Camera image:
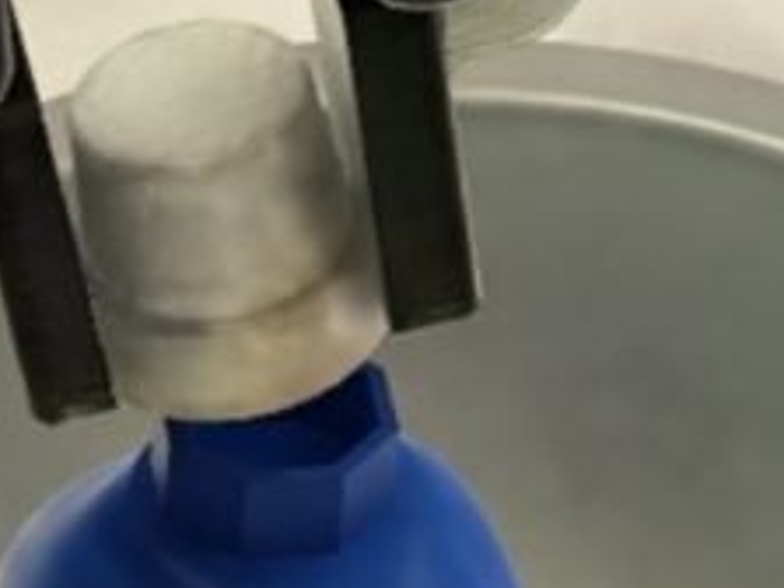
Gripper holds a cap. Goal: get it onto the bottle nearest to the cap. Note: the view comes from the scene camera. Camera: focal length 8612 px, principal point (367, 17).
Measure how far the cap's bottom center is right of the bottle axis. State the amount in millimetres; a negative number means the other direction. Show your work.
Bottom at (239, 322), bottle at (276, 404)
Gap along the axis ≈ 8.1 mm
Pushed straight on, it lands at (236, 402)
Its miss has a component of 40.0 px left
Scale that way ≈ 12.59 px/mm
Offset = 40.0 / 12.59 = 3.2 mm
So: -3.2
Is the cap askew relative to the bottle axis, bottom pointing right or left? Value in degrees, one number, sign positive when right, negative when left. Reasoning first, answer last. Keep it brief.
Bottom at (239, 322)
20 mm back along its center line: (197, 126)
If it were straight, that would be at (247, 119)
The difference has a component of 50.2 px left
At about 12.91 px/mm, that's 50.2 / 12.91 = 3.9 mm
Its tail end leans asin(3.9 / 20) = 11° that way, so its bottom points right
So: 11
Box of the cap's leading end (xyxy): [84, 221, 395, 426]
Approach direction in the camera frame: [-0.04, 0.81, 0.59]
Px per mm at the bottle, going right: 12.6
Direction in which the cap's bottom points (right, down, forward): [0.15, 0.78, 0.60]
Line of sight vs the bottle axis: 51°
